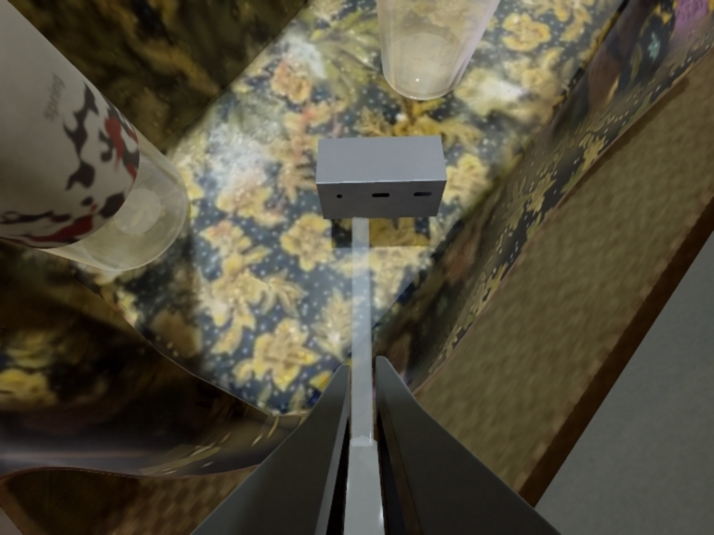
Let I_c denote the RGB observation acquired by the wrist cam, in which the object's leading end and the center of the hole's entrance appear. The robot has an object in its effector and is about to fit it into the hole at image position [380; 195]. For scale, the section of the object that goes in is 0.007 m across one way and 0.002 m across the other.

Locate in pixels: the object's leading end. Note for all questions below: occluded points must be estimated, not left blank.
(360, 218)
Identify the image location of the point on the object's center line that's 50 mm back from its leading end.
(361, 335)
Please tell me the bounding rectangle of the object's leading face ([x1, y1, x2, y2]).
[352, 216, 368, 220]
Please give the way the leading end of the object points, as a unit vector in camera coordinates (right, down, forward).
[-0.01, -0.89, 0.45]
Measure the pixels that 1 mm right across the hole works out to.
2.3
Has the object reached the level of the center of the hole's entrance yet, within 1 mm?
No
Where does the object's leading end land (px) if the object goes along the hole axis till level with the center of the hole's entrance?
(360, 195)
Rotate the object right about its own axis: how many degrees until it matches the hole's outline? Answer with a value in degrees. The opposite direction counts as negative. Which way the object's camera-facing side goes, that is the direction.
-11
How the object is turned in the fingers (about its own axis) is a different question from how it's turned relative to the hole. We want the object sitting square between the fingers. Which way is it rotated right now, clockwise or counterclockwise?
Right now it's rotated clockwise, by 10°.
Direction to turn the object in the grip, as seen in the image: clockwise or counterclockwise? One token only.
counterclockwise
